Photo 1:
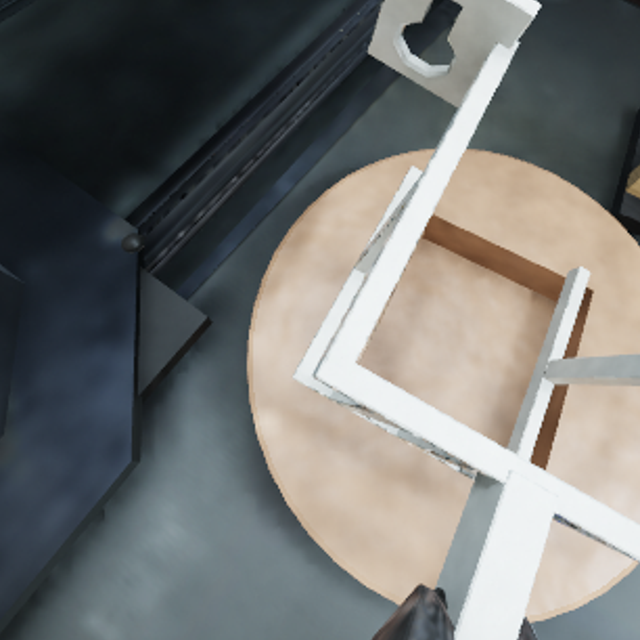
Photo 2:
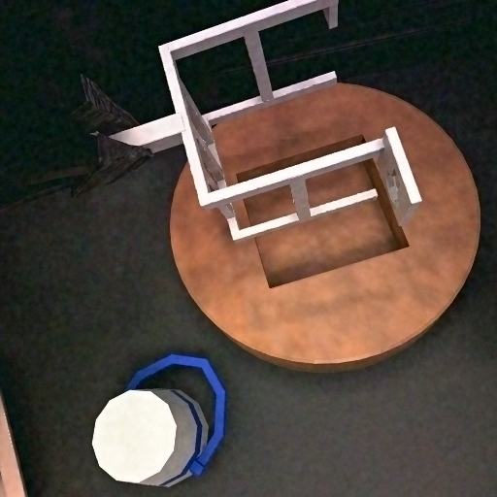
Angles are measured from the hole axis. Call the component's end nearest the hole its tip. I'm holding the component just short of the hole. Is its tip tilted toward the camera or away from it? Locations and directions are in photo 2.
Away from the camera.
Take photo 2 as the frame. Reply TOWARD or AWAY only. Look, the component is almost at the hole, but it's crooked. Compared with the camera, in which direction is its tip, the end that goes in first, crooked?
AWAY
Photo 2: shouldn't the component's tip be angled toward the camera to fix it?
yes
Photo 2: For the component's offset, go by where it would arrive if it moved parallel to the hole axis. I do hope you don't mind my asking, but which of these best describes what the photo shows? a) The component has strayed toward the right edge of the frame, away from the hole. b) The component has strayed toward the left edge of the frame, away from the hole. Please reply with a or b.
b
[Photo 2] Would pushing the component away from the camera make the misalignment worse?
Yes
